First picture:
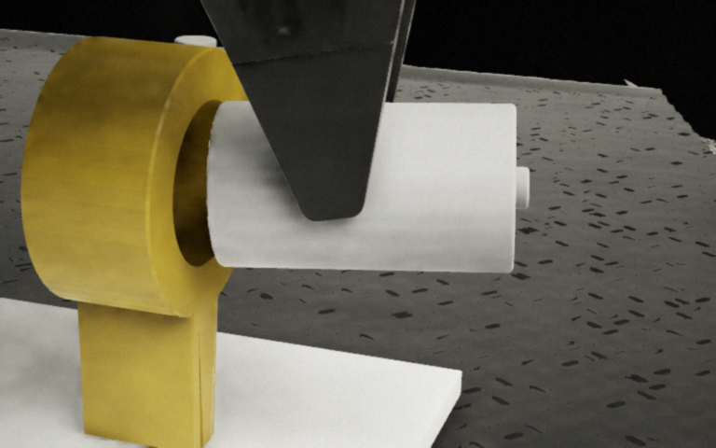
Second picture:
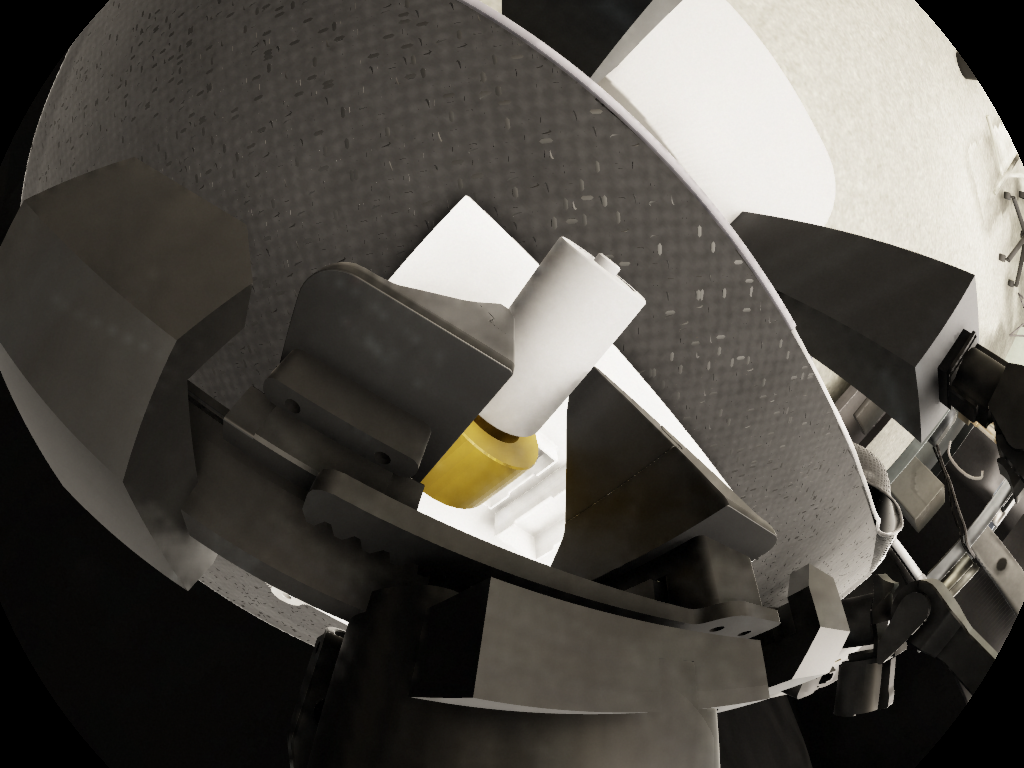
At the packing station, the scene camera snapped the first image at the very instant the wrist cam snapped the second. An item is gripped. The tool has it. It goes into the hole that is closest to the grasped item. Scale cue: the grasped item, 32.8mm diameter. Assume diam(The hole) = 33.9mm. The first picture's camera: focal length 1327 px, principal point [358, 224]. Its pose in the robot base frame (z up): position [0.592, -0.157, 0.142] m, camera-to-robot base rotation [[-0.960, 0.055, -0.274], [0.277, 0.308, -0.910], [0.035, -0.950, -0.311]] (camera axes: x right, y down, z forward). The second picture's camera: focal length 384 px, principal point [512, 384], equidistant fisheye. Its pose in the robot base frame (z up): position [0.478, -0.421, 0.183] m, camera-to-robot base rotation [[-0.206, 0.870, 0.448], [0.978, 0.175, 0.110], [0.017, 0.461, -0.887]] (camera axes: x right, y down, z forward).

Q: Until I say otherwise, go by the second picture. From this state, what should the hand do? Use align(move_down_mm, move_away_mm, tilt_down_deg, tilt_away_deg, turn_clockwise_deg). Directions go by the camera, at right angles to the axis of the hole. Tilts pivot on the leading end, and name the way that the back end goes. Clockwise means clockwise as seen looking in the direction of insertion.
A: align(-2.9, 0.1, 10, 7, 0)
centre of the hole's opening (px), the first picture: [207, 183]
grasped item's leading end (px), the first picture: [220, 184]
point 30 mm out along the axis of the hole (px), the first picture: [348, 201]
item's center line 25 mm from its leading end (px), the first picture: [344, 185]
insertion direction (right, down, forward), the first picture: [-0.95, -0.12, 0.27]
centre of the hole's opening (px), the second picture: [486, 403]
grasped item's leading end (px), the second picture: [499, 403]
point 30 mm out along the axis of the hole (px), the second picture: [549, 348]
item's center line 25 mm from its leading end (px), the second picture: [541, 349]
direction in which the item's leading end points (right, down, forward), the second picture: [-0.55, 0.72, 0.42]
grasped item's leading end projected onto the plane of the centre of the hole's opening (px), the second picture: [492, 410]
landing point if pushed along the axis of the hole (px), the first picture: [202, 181]
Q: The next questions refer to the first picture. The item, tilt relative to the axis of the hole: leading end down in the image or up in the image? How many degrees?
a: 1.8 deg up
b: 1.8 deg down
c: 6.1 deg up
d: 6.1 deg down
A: d
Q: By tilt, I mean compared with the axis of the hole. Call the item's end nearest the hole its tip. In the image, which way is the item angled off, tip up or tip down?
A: Tip down
